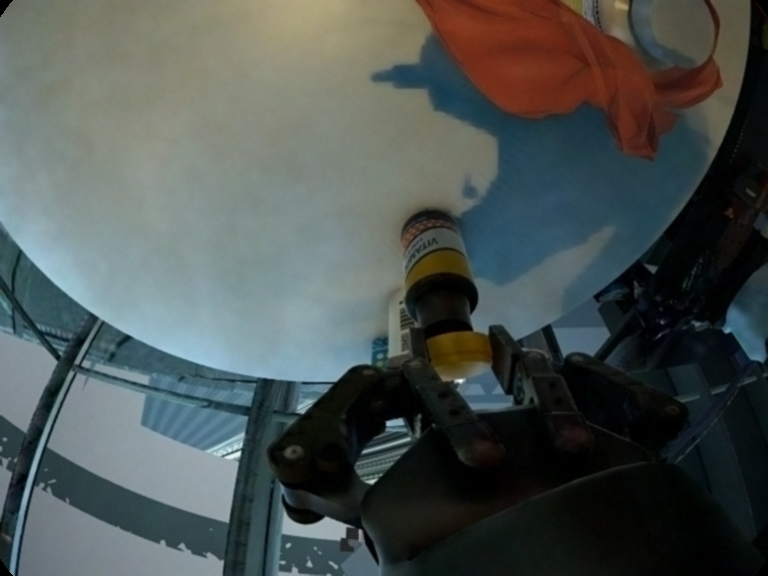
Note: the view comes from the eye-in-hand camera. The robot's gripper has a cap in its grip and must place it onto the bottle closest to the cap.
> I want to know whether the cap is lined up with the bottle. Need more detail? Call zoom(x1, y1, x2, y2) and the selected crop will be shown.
zoom(400, 280, 520, 400)
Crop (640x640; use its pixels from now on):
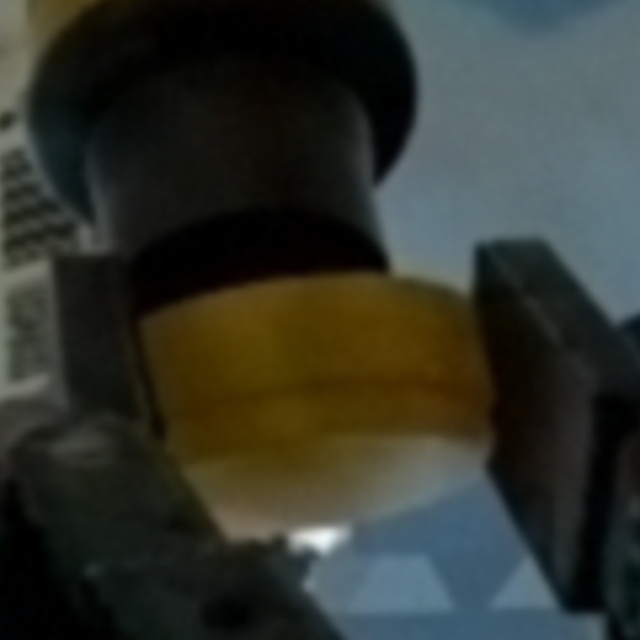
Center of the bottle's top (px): [250, 302]
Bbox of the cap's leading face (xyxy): [94, 273, 479, 410]

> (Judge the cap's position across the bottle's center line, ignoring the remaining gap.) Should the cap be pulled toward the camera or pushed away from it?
pushed

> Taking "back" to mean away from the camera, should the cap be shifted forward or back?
back
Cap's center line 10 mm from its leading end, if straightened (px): [299, 431]

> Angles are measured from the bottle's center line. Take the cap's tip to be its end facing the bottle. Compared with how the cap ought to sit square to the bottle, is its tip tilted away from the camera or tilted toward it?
Toward it

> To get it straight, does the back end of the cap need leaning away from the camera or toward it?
Toward the camera
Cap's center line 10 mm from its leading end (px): [299, 442]
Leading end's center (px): [288, 349]
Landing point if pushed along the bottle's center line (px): [276, 268]
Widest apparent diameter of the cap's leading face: 388 px
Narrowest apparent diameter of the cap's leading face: 126 px
